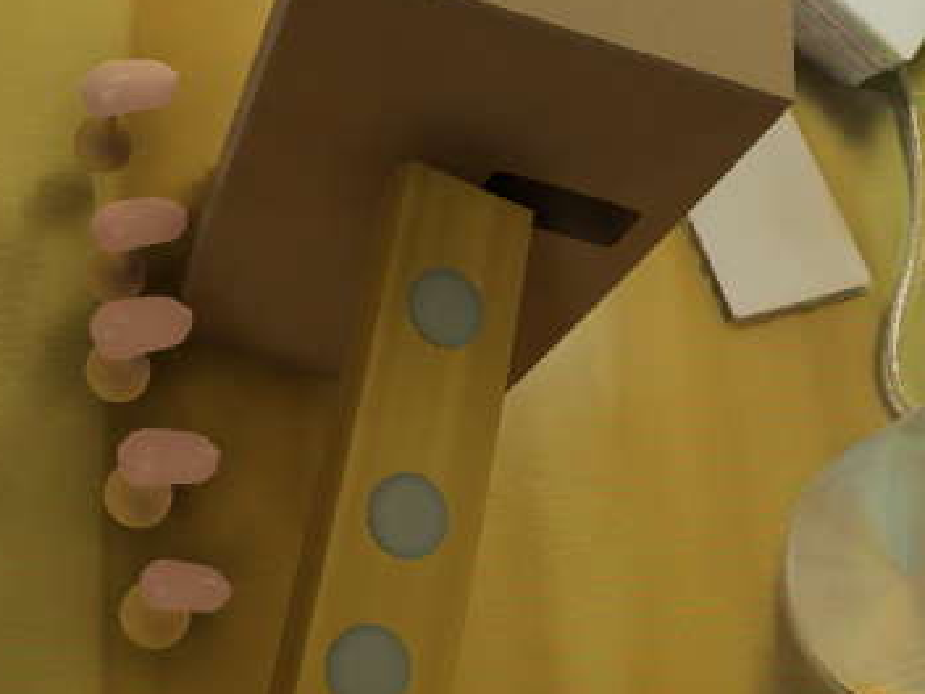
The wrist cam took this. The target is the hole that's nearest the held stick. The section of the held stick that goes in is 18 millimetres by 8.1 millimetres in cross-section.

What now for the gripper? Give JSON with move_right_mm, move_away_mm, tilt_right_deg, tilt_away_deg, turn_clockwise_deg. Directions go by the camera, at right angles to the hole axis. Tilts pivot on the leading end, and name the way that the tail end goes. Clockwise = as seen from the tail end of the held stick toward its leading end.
{"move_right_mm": 12.4, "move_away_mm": 9.4, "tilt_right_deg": 1, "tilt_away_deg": -4, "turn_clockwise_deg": -12}
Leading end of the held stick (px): (459, 194)
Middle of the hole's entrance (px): (555, 210)
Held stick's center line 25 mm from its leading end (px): (423, 381)
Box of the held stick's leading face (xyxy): [382, 156, 537, 229]
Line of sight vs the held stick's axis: 62.6°
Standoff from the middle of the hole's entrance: 5 mm
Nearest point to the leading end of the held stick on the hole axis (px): (551, 244)
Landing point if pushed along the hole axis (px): (465, 159)
